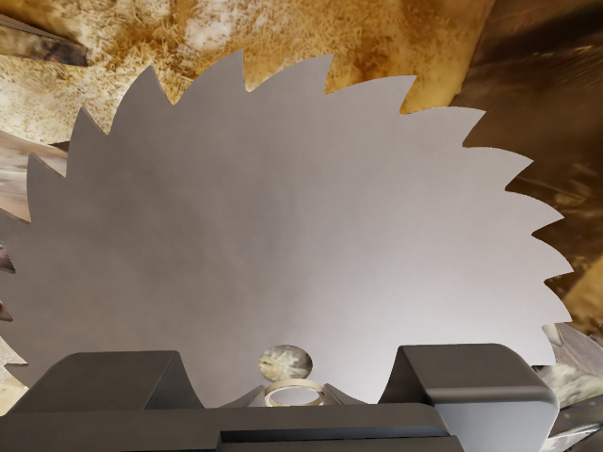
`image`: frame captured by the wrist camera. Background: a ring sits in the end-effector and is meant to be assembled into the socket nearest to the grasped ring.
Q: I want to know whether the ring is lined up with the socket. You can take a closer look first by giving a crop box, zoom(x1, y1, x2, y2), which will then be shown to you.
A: zoom(230, 280, 380, 430)
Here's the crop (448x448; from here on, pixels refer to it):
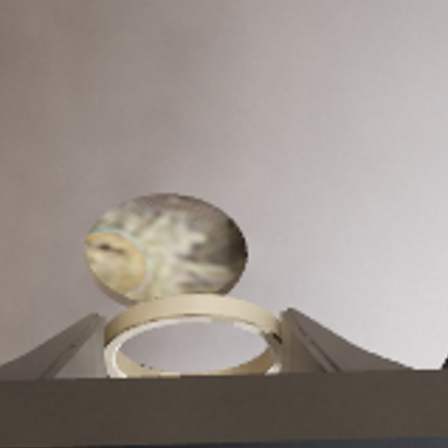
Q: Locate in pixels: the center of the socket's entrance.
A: (165, 256)
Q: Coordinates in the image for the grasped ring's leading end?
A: (193, 338)
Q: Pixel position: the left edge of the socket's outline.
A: (83, 255)
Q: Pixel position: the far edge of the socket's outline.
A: (165, 314)
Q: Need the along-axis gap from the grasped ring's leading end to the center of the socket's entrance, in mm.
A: 19.1 mm
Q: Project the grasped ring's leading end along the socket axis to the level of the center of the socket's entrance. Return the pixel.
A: (193, 245)
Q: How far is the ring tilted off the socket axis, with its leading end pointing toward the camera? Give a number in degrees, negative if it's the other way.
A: 14
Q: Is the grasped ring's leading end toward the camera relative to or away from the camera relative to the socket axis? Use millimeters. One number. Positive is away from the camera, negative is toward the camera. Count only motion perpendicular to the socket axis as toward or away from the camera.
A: -2.7
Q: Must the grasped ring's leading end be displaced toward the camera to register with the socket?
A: no
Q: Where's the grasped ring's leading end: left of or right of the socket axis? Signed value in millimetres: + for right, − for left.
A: 5.1
